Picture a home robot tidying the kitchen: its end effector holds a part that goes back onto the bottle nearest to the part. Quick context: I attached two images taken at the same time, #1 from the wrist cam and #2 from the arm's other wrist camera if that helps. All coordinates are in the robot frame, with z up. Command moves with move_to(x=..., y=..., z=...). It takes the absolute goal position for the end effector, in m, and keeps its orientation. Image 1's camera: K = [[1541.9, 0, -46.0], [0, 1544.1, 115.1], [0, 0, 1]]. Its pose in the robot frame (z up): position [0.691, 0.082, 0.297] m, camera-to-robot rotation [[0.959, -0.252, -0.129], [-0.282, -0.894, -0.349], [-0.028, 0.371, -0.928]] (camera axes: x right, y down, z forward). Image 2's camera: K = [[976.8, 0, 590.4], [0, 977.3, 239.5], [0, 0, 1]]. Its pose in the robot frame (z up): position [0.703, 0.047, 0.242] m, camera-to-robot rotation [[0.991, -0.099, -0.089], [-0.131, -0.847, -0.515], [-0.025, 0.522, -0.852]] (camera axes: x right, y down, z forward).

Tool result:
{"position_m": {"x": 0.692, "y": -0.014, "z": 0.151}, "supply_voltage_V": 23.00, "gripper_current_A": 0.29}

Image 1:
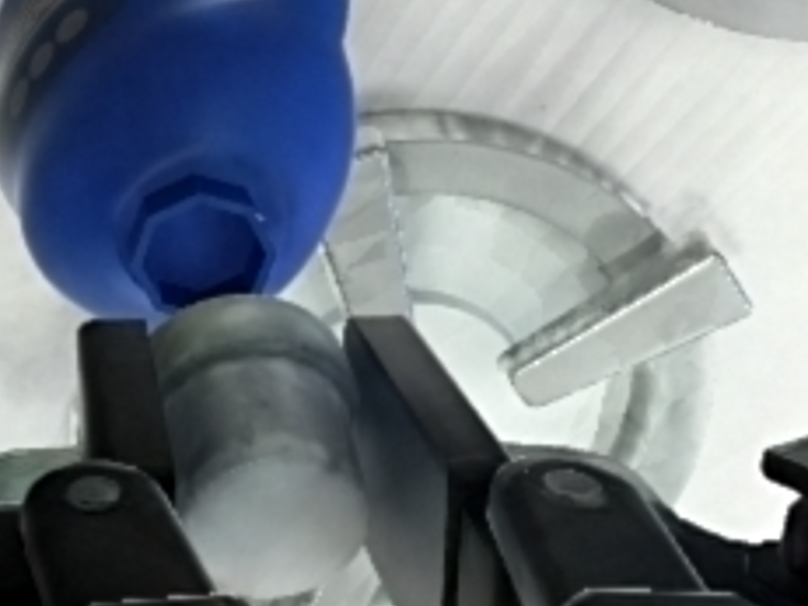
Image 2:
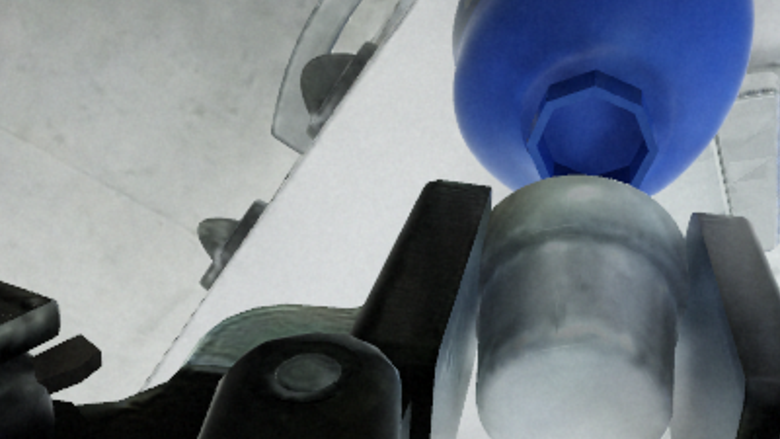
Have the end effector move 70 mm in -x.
move_to(x=0.622, y=-0.014, z=0.151)
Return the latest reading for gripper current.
0.29 A
